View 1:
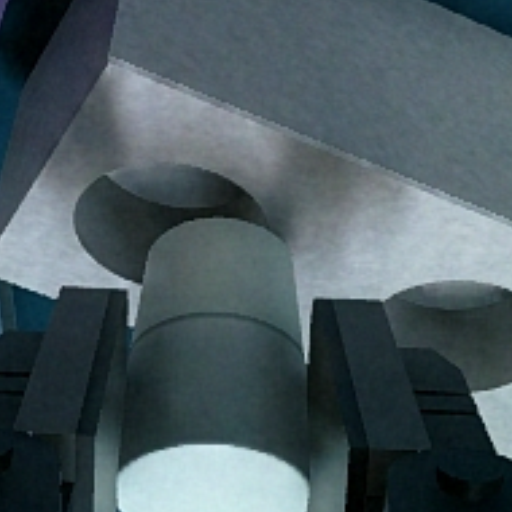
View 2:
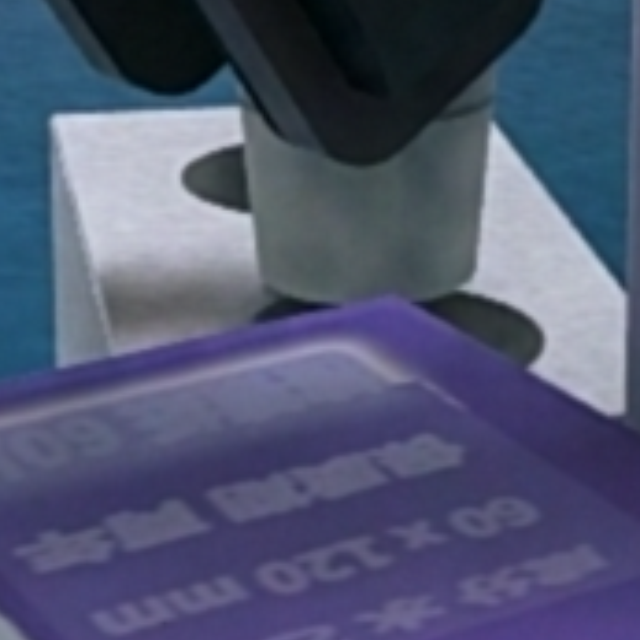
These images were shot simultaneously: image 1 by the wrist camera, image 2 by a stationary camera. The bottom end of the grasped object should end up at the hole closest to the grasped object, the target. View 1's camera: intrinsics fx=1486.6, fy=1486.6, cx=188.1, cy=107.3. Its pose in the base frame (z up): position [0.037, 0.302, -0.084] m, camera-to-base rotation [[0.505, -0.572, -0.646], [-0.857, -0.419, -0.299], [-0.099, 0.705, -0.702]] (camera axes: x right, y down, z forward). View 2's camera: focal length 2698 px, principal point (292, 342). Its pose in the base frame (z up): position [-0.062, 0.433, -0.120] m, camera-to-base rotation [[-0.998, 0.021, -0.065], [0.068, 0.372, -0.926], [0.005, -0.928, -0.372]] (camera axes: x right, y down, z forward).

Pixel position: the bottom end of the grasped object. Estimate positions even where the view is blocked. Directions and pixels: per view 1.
(220, 262)

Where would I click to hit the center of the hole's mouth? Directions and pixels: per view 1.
(171, 229)

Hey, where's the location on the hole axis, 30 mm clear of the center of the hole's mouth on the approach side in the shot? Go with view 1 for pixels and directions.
(139, 456)

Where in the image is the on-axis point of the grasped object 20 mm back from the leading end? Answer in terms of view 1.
(214, 413)

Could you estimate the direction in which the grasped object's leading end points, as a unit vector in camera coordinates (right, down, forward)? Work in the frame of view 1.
[0.04, -0.72, 0.69]

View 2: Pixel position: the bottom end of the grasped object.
(367, 274)

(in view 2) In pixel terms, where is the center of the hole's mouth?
(393, 336)

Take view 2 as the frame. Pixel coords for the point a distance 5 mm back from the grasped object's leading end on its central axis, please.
(366, 211)

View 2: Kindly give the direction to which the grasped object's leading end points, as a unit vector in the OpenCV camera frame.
[0.02, 0.95, 0.32]

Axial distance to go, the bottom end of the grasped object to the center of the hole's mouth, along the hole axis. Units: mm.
2.8 mm

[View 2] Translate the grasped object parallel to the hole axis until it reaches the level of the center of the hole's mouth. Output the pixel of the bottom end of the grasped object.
(366, 307)

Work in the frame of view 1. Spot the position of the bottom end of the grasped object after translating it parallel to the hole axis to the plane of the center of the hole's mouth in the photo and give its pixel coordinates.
(222, 243)

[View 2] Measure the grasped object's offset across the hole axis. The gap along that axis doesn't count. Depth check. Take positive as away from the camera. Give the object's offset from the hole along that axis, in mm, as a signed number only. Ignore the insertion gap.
+5.9

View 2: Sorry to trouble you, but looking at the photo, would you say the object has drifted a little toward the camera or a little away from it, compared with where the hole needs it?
away

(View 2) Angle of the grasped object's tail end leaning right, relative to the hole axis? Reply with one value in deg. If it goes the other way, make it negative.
-1

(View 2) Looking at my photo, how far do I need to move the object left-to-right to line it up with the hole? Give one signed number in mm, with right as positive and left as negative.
+2.1 mm

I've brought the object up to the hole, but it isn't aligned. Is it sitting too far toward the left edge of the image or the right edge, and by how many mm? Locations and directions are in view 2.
The left edge, 2.1 mm

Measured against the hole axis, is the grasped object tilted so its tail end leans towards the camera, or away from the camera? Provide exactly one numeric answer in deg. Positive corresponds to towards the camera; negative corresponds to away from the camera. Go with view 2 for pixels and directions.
-3
